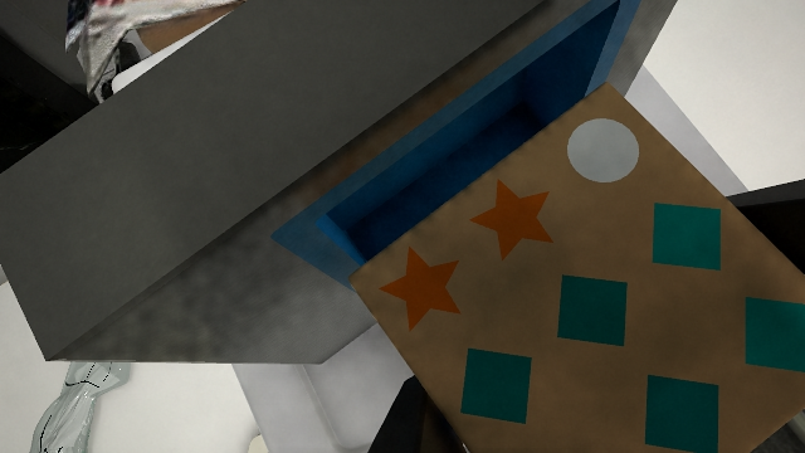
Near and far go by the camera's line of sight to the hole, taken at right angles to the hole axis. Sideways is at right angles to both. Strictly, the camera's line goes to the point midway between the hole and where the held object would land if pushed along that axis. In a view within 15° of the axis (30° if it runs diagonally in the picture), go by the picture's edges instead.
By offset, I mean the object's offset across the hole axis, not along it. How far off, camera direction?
11.1 mm too far from the camera.

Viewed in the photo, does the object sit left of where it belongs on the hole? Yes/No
Yes

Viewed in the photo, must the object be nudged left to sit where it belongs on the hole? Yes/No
No

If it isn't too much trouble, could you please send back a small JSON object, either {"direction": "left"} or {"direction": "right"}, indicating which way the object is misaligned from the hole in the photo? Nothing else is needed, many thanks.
{"direction": "left"}
